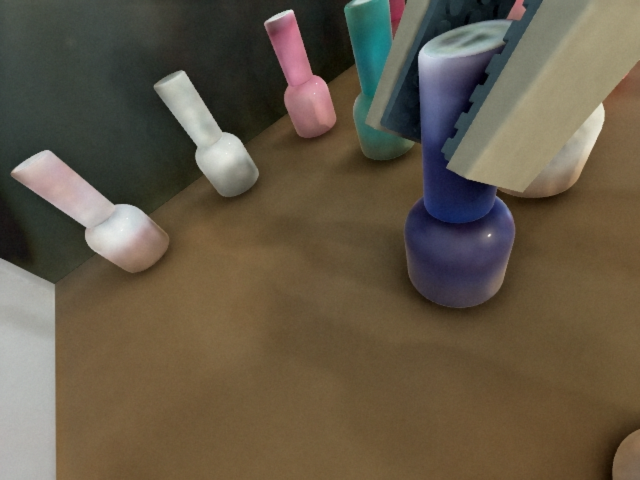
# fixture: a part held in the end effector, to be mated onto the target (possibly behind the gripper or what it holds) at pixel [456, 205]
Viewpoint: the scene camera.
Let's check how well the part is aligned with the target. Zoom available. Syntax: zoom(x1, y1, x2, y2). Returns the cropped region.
zoom(280, 0, 590, 310)
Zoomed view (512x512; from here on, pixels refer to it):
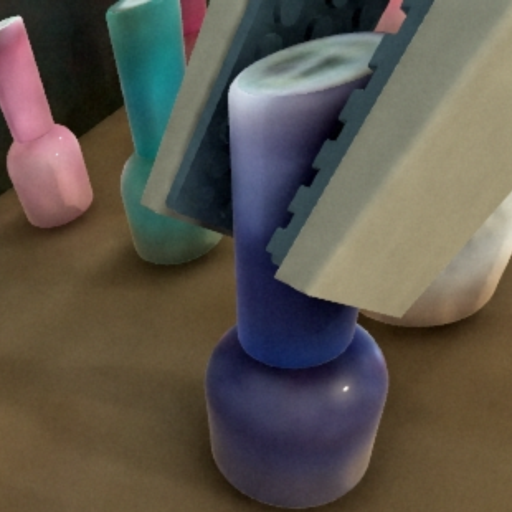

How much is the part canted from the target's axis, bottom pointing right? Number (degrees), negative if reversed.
-0.7

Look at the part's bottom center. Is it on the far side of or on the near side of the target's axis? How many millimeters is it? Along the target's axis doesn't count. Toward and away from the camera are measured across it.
Far side, 0.6 mm

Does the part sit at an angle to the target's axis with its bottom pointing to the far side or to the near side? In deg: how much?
Near side, 1.1°
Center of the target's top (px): (291, 339)
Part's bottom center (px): (292, 333)
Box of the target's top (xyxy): [232, 302, 356, 382]
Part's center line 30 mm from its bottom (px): (308, 140)
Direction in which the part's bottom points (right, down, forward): [0.30, 0.63, 0.71]
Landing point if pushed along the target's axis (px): (292, 337)
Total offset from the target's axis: 0.6 mm
